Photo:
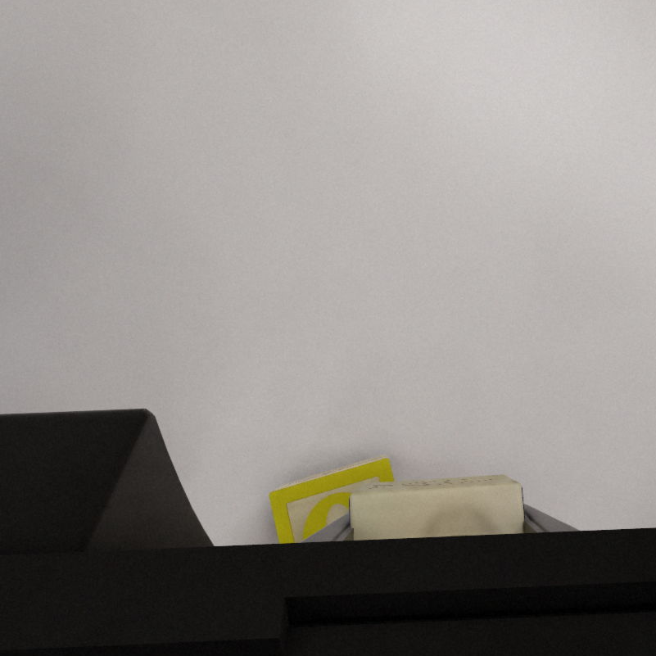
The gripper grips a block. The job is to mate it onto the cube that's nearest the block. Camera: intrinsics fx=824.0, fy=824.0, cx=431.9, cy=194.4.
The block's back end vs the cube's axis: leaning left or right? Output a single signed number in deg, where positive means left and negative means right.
+4
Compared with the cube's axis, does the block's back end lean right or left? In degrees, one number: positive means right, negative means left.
-4
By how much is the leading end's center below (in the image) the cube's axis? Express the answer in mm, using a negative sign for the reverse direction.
-0.6
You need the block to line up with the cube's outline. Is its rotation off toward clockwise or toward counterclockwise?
It's off toward clockwise.
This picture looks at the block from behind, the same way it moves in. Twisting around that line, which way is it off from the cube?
Clockwise.
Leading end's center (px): [439, 557]
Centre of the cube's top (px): [343, 538]
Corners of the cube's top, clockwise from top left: [267, 492], [388, 456], [421, 585], [296, 625]
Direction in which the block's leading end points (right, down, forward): [0.00, 0.28, 0.96]
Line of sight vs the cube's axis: 7 degrees
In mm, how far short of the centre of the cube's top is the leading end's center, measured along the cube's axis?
Can't tell exactly from nearly end-on: probably 21 to 43 mm. A look from the side would help.
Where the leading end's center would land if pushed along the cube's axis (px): [428, 535]
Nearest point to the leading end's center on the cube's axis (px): [337, 561]
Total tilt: 4 degrees
